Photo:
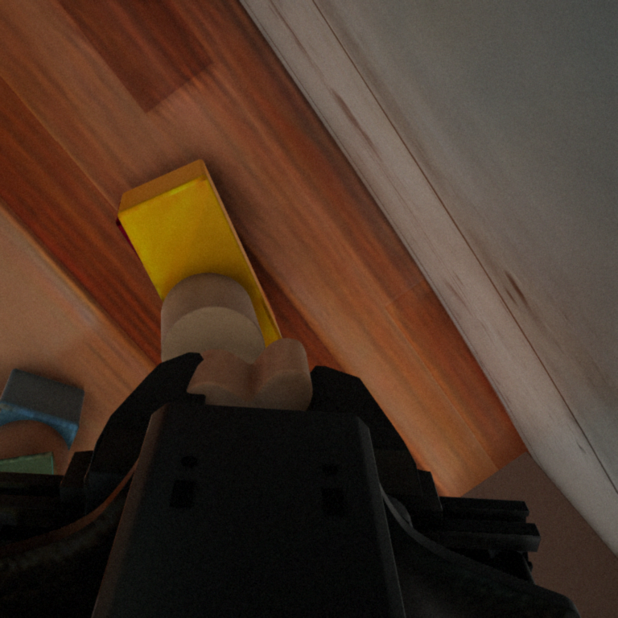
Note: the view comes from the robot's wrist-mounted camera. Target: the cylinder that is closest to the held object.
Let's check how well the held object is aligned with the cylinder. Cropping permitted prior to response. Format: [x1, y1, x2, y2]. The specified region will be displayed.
[140, 240, 390, 490]
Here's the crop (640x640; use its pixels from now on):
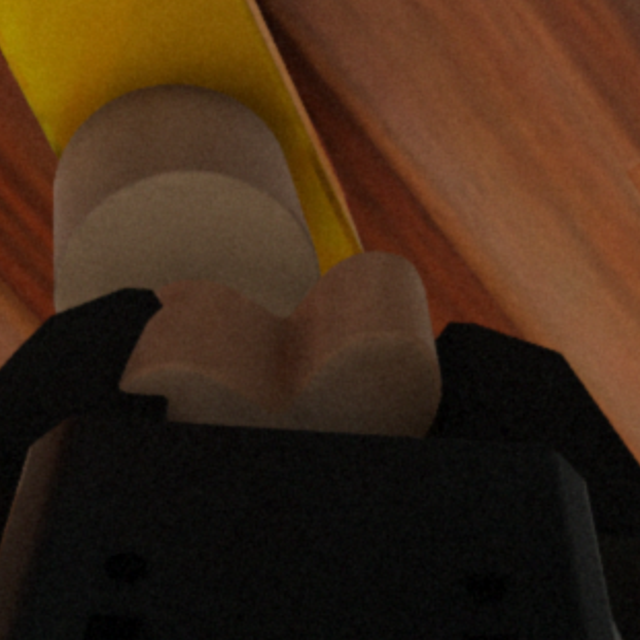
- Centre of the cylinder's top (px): (189, 294)
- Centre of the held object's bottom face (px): (301, 400)
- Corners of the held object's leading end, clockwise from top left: (135, 287), (416, 240), (462, 508), (189, 555)
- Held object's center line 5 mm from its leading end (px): (300, 418)
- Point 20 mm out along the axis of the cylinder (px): (203, 380)
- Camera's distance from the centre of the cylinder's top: 20.3 cm
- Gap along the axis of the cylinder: 31 mm
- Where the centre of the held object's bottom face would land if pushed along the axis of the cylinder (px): (266, 266)
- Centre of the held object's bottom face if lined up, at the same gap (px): (212, 433)
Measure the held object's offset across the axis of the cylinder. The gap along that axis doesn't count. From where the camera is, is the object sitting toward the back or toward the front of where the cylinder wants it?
front
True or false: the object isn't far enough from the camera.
True
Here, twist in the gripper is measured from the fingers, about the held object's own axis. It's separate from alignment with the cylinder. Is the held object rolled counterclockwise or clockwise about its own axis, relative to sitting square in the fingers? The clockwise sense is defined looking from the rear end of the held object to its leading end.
Counterclockwise
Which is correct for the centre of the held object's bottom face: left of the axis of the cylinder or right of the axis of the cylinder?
Right
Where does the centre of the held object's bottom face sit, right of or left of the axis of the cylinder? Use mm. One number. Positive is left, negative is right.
-9
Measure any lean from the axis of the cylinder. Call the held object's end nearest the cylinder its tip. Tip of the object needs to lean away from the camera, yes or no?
No
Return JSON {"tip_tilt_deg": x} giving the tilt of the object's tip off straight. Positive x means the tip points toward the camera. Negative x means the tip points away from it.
{"tip_tilt_deg": -10}
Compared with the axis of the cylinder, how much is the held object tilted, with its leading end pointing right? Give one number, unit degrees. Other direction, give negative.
+6
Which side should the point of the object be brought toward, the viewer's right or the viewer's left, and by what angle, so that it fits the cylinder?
The viewer's left, 6°
